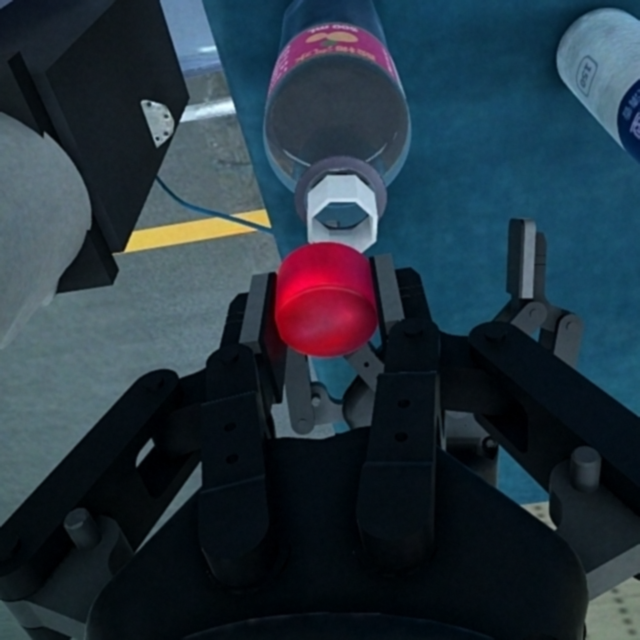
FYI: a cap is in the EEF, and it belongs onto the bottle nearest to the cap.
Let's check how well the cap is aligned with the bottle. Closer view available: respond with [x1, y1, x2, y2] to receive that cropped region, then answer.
[170, 120, 380, 330]
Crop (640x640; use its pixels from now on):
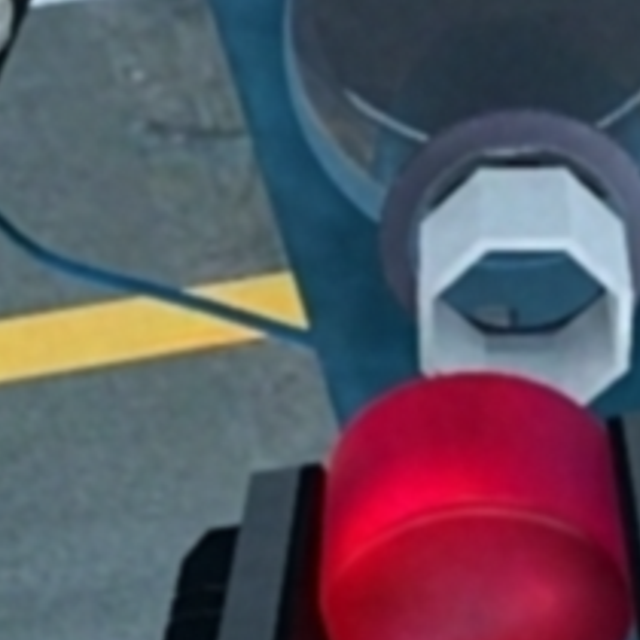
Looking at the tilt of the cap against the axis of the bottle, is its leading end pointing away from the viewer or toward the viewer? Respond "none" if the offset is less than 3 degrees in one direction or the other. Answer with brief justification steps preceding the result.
Leading end at (474, 492)
10 mm back along its center line: (476, 558)
If it were straight, that would be at (475, 552)
The difference has a component of 5.8 px away from the viewer
At about 8.22 px/mm, that's 5.8 / 8.22 = 0.7 mm
Its rear end leans asin(0.7 / 10) = 4° that way, so its leading end points toward the viewer
So: toward
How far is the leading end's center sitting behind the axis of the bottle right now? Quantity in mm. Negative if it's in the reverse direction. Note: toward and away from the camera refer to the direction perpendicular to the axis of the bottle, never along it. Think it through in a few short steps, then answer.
Leading end at (474, 492), bottle at (524, 332)
Gap along the axis ≈ 23.1 mm
Pushed straight on, it lands at (472, 369)
Its miss has a component of 34.8 px away from the viewer
Scale that way ≈ 7.9 px/mm
Offset = 34.8 / 7.9 = 4.4 mm
So: 4.4
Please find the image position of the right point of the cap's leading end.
(623, 486)
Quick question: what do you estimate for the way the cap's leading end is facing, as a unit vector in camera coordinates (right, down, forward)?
[-0.01, -0.68, 0.73]
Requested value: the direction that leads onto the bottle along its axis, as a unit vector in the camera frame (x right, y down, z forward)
[0.00, -0.63, 0.78]
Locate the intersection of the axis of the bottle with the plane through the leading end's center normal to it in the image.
(531, 453)
